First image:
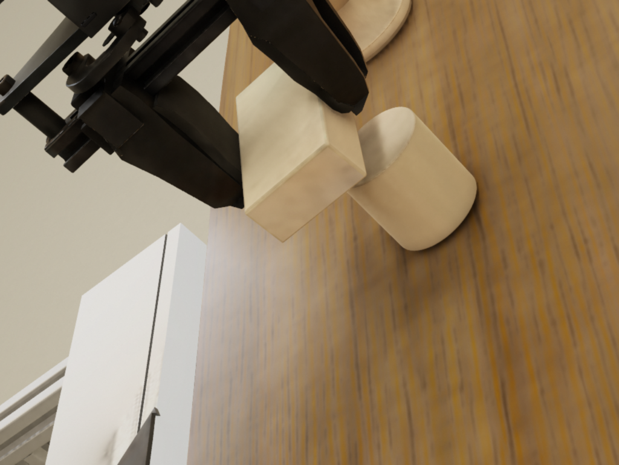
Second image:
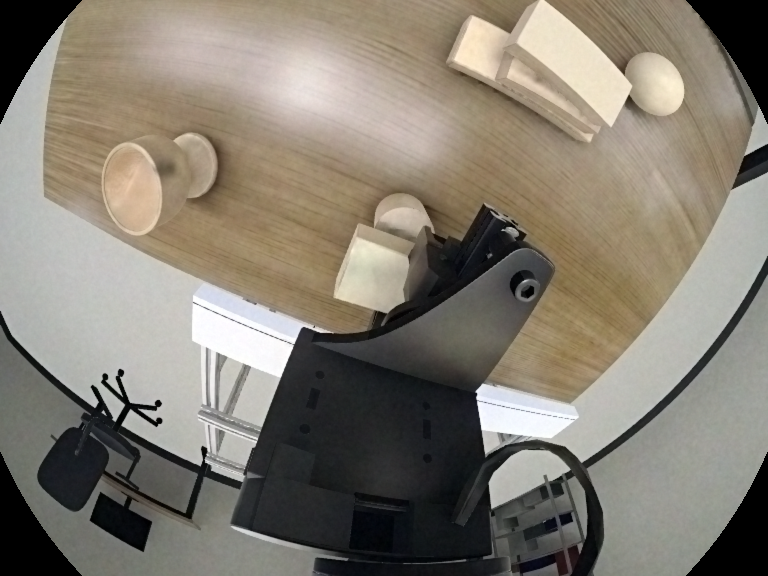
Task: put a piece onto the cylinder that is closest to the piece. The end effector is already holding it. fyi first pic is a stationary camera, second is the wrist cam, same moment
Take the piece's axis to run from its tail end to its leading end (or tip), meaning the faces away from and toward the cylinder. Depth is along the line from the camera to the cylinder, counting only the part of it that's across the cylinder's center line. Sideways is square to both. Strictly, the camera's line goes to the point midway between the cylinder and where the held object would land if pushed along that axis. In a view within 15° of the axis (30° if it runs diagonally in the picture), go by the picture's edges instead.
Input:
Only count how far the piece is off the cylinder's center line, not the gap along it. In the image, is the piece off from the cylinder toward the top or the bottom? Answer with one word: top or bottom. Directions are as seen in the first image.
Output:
bottom
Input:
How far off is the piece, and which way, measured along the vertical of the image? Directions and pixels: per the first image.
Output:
12 mm toward the bottom
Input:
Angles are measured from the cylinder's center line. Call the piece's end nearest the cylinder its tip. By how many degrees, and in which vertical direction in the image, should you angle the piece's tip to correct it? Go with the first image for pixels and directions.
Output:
4° down
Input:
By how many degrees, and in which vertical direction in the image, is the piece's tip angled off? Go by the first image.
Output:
4° up
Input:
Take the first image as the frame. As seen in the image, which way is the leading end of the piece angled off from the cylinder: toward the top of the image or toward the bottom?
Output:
top
